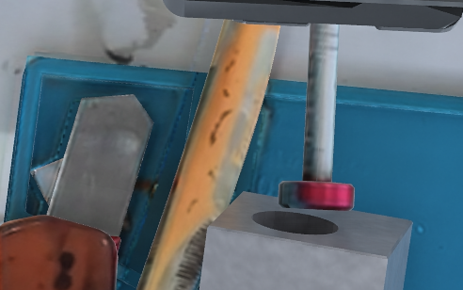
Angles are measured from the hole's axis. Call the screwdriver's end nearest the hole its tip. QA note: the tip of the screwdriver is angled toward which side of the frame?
Right
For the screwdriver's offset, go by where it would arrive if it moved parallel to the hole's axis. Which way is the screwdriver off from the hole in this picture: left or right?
right
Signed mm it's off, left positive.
-4.8 mm
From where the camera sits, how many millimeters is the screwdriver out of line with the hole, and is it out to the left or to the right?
4.8 mm, to the right
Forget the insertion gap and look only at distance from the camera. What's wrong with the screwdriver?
Too far from the camera.
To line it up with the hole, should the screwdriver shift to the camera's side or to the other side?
the camera's side
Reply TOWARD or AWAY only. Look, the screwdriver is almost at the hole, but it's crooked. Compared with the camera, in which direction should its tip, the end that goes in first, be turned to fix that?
AWAY
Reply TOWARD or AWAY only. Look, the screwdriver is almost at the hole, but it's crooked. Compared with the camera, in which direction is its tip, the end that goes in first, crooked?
TOWARD
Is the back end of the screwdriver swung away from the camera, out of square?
Yes
